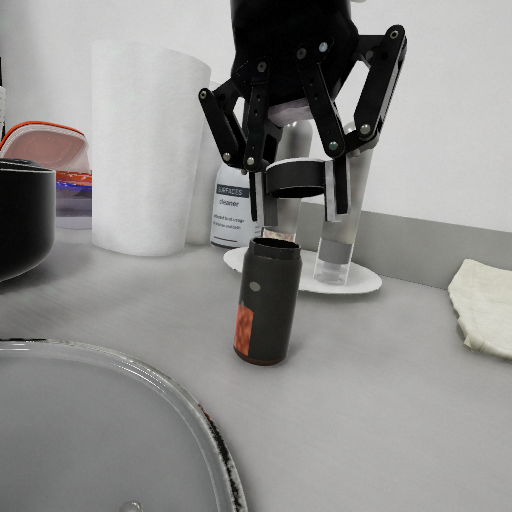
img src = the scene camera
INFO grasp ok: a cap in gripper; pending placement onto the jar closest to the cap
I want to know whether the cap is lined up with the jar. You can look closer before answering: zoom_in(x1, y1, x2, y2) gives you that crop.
zoom_in(200, 150, 350, 300)
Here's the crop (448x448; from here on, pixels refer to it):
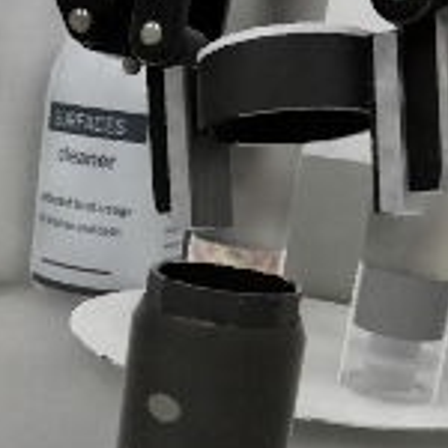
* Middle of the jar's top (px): [226, 277]
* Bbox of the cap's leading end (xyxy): [199, 106, 388, 146]
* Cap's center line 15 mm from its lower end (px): [290, 60]
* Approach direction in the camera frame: [-0.13, 0.97, 0.23]
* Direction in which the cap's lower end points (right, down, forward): [0.04, 1.00, 0.00]

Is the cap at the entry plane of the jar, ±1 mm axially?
No
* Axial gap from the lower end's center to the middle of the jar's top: 35.0 mm
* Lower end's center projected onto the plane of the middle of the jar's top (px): [268, 282]
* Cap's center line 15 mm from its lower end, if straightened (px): [303, 58]

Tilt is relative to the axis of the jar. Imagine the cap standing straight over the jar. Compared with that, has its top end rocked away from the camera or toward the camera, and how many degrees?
Away from the camera, 12.4 degrees.

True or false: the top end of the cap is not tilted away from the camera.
False

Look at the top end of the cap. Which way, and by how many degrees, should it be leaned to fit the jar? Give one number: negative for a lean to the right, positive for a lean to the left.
-10.8°

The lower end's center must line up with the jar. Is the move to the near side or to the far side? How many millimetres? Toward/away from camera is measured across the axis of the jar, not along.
Can't tell exactly from this view: somewhere between 15.0 mm to the near side and 2.0 mm to the far side. A closer look or another angle would help.
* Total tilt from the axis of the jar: 16.4°
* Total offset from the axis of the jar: 10.0 mm
